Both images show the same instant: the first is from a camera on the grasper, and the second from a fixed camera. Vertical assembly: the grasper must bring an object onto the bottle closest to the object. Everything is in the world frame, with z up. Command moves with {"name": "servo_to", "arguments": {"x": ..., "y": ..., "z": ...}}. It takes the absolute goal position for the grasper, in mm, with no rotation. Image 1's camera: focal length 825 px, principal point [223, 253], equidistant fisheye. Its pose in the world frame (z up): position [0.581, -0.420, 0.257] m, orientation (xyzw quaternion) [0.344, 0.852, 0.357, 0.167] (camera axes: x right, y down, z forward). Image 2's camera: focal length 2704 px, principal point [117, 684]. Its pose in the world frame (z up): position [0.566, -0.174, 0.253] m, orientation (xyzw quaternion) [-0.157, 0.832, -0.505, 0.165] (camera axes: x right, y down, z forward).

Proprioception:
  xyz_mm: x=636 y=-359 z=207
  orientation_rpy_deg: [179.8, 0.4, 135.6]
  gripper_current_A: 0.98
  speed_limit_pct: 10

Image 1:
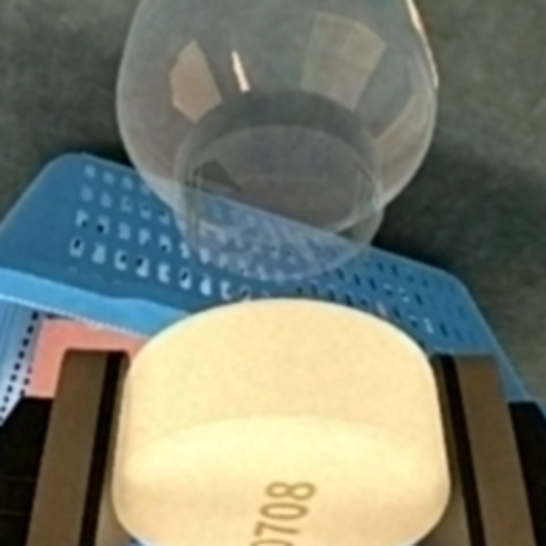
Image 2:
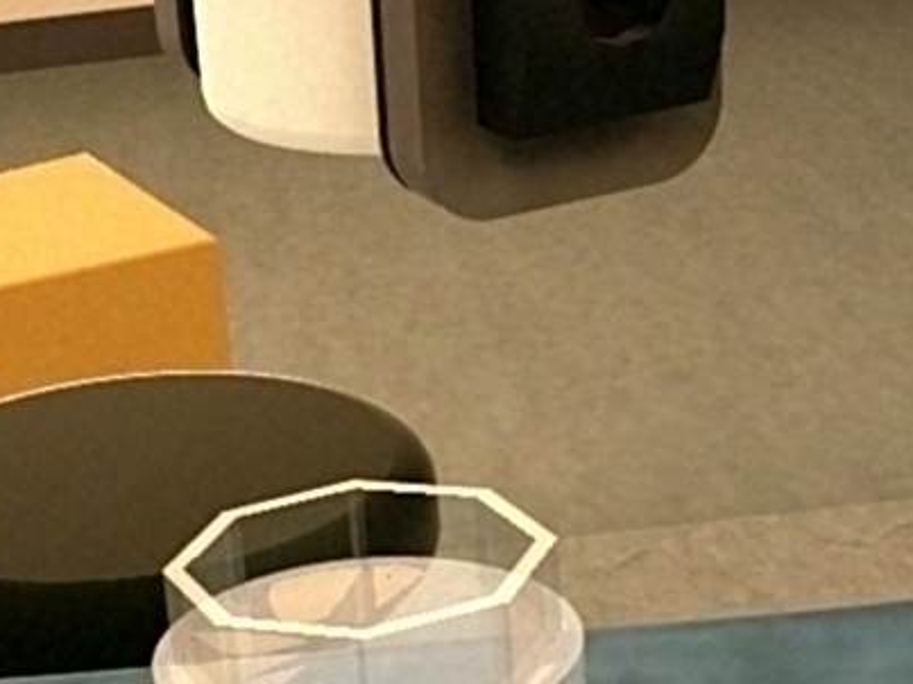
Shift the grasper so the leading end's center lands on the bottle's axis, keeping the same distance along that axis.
{"name": "servo_to", "arguments": {"x": 643, "y": -351, "z": 207}}
